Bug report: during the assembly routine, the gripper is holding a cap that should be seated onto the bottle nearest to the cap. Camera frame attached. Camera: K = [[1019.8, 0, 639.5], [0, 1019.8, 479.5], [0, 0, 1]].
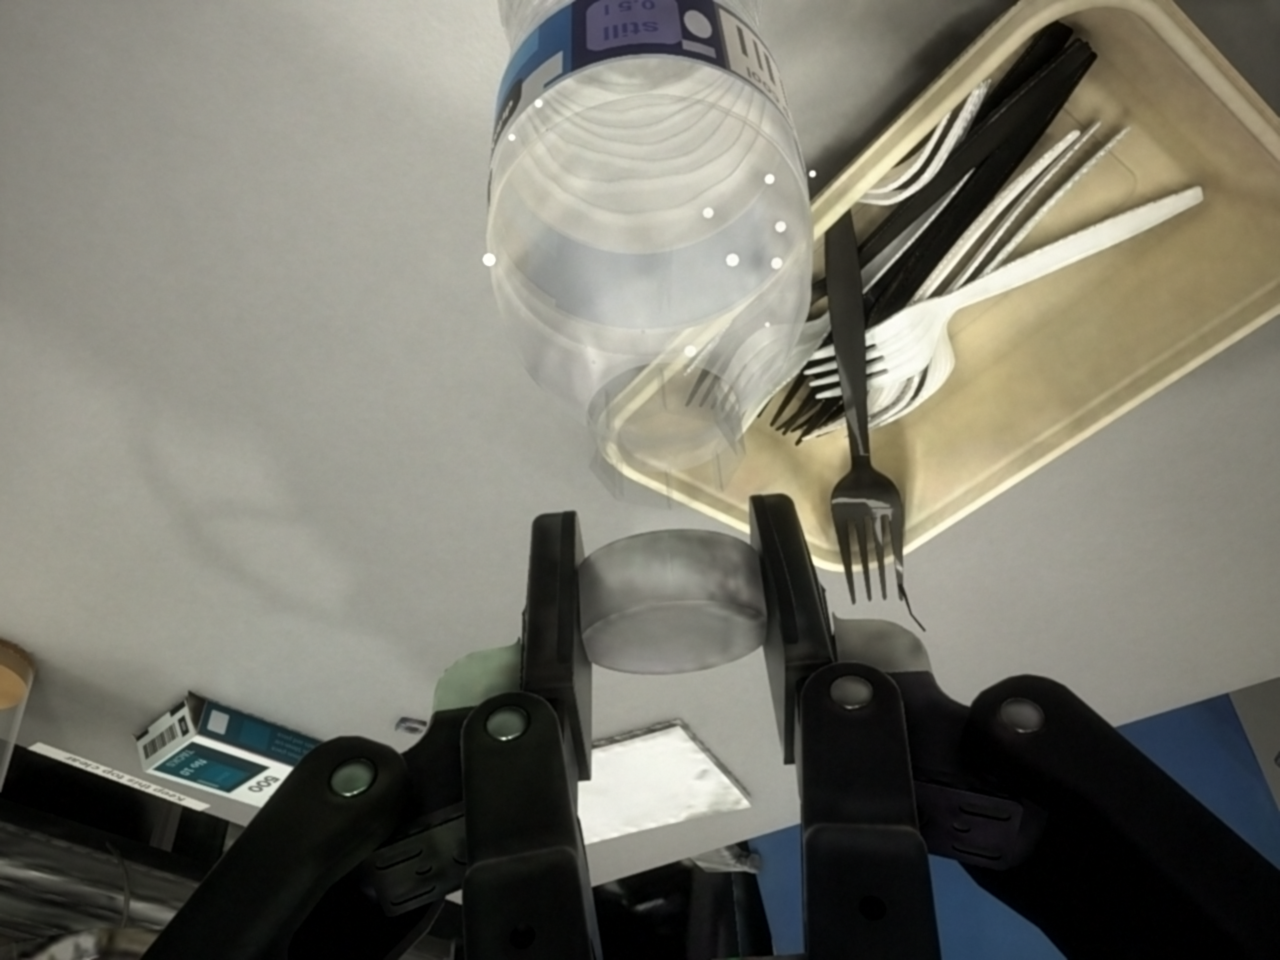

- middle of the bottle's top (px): (666, 461)
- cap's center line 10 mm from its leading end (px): (673, 630)
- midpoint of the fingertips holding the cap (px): (665, 545)
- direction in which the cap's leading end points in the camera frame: [-0.07, -0.86, 0.51]
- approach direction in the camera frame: [-0.04, -0.76, 0.65]
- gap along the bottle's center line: 11.8 mm
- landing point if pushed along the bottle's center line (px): (663, 512)
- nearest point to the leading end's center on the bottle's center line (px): (671, 520)
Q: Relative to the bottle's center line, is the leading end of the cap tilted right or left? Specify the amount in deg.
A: left, 1.3°
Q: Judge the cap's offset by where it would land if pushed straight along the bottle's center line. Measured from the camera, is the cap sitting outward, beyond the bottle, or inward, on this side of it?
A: Outward
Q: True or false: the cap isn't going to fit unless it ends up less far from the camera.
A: True
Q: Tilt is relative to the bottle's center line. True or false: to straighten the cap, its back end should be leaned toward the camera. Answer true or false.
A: true
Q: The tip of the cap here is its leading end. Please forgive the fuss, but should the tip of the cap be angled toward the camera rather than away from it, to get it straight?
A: No
